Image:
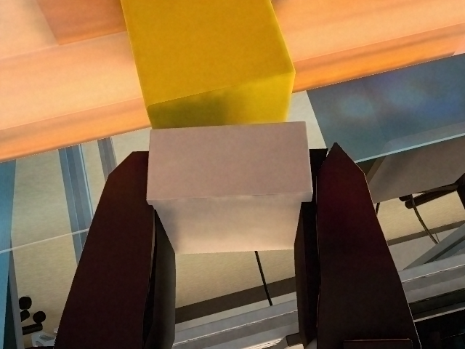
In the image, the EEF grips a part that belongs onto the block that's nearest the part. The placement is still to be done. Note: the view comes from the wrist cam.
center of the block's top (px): [223, 125]
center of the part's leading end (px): [232, 161]
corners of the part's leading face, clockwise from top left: [149, 128], [306, 120], [299, 188], [174, 194]
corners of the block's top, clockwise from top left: [144, 107], [298, 71], [285, 138], [163, 168]
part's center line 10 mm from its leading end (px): [233, 206]
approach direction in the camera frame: [-0.26, -0.90, 0.36]
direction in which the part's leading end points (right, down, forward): [-0.02, -0.89, 0.45]
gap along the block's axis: 8.6 mm
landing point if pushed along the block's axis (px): [222, 125]
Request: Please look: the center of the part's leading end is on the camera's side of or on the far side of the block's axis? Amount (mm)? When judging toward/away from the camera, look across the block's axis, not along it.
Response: 0.0 mm
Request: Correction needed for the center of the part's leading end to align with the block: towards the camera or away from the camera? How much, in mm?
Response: 0.0 mm
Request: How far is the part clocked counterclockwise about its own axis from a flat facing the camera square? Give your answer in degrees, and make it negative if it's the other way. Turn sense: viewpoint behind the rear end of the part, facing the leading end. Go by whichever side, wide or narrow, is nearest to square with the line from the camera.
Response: +3
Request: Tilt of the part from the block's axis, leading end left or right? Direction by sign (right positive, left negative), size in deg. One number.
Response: +13
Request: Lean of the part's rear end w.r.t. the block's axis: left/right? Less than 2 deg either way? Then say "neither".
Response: left
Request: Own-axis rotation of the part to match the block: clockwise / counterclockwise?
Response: clockwise
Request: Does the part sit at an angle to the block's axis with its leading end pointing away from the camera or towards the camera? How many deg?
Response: 7 deg away
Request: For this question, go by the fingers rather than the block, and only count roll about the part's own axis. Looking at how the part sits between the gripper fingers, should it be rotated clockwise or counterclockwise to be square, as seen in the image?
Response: Clockwise
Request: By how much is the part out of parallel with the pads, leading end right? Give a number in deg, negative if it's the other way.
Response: 0
